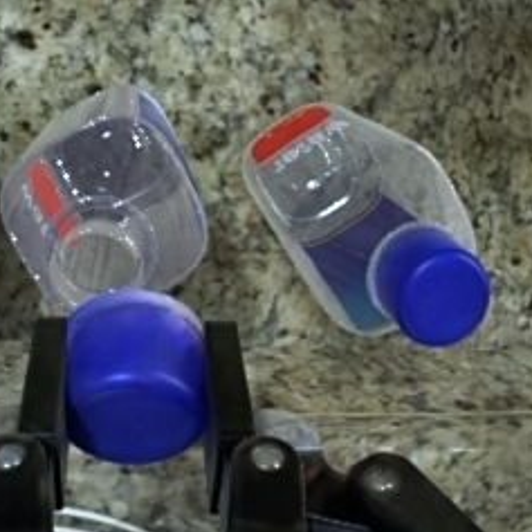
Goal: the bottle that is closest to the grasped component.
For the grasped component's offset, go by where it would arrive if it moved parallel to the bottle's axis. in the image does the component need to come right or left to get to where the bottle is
left
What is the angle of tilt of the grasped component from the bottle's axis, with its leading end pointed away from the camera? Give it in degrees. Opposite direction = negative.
-22
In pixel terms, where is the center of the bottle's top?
(96, 273)
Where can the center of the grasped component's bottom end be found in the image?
(133, 341)
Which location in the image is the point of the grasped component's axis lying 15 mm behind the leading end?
(133, 395)
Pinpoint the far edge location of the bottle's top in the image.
(93, 318)
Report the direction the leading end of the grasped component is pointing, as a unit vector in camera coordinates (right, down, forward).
[-0.02, -0.67, 0.74]
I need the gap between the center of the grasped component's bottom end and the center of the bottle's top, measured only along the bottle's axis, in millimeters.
39
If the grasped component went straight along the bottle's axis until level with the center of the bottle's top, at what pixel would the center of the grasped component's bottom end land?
(133, 278)
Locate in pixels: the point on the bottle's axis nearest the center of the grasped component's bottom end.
(87, 334)
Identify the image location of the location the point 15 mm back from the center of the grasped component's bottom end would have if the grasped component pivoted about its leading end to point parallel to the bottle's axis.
(133, 373)
